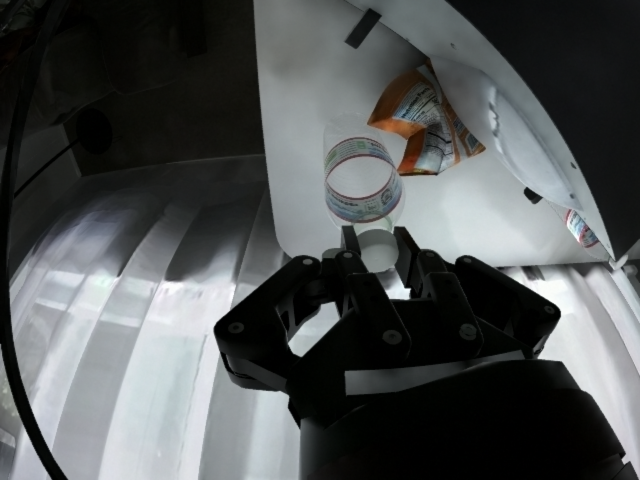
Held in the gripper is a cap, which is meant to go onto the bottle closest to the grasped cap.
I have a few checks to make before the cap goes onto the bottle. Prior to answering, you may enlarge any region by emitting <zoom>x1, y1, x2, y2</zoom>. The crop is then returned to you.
<zoom>310, 180, 410, 280</zoom>
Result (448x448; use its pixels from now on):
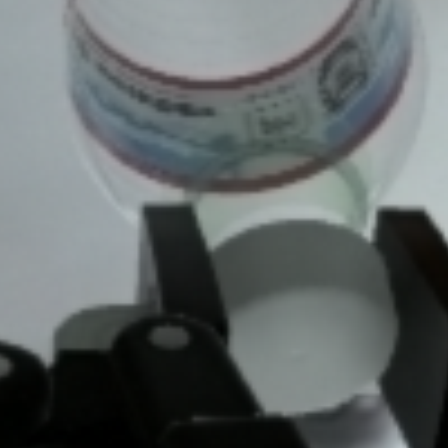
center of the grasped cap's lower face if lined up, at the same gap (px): x=291, y=304
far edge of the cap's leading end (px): x=298, y=354
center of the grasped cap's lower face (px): x=287, y=292
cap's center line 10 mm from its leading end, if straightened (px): x=296, y=345
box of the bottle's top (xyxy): [178, 141, 370, 289]

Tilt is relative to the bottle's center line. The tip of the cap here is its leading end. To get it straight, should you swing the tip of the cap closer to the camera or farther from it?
farther

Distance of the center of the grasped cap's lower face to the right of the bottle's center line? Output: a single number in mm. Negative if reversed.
0
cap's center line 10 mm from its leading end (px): x=297, y=349
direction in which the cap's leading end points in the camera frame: [0.00, -0.73, 0.68]
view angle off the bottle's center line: 41°
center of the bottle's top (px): x=275, y=219
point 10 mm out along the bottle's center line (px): x=283, y=265
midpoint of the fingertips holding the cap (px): x=278, y=267

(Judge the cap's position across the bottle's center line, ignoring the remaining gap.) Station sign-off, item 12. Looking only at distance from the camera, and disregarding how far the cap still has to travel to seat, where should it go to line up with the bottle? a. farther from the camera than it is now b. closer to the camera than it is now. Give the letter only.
a

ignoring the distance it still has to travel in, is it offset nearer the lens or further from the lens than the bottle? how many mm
nearer the lens, 2 mm
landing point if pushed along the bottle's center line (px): x=271, y=207
